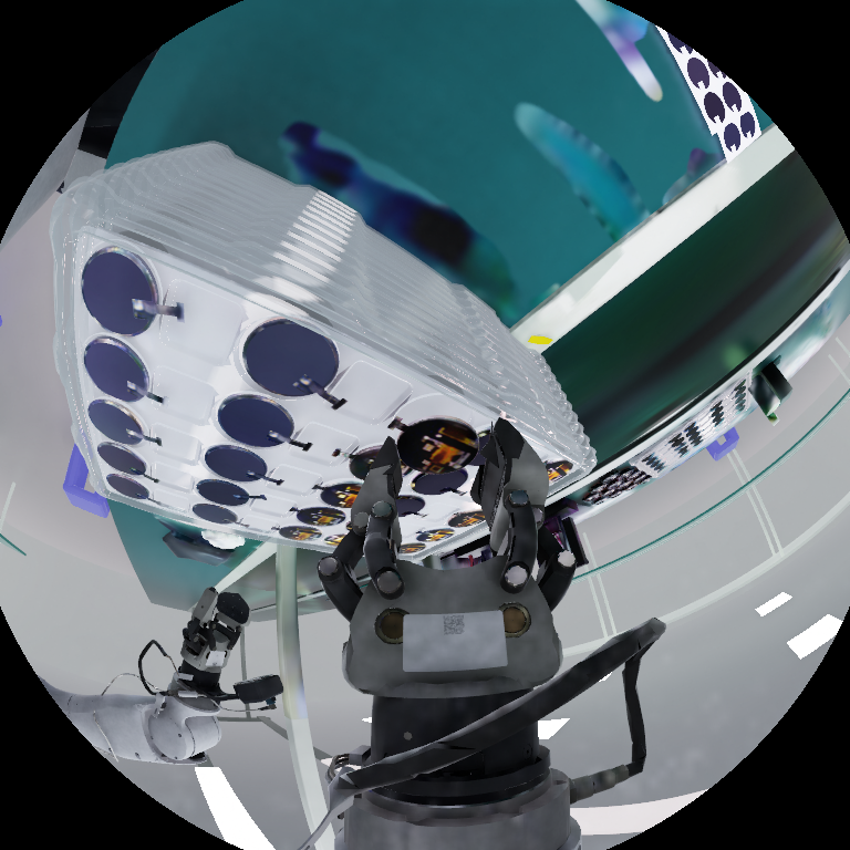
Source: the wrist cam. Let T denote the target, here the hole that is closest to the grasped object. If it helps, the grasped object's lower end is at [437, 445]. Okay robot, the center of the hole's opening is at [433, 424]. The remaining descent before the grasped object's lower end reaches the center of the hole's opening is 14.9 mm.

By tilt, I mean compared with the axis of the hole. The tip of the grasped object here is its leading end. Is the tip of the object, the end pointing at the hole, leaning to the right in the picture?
Yes
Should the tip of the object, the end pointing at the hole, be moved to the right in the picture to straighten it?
No
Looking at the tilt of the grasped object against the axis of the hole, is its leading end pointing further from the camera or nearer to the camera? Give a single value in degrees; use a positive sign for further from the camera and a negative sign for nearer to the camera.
9
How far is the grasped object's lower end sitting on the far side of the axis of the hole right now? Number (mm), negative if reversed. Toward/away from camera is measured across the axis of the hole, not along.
-0.5
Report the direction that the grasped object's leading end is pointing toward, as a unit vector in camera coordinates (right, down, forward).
[-0.01, -0.69, 0.72]
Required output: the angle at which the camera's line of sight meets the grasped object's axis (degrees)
48
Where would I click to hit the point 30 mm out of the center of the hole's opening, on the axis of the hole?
[443, 468]
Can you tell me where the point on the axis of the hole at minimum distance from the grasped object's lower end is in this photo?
[438, 445]
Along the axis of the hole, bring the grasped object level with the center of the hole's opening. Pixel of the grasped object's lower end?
[433, 424]
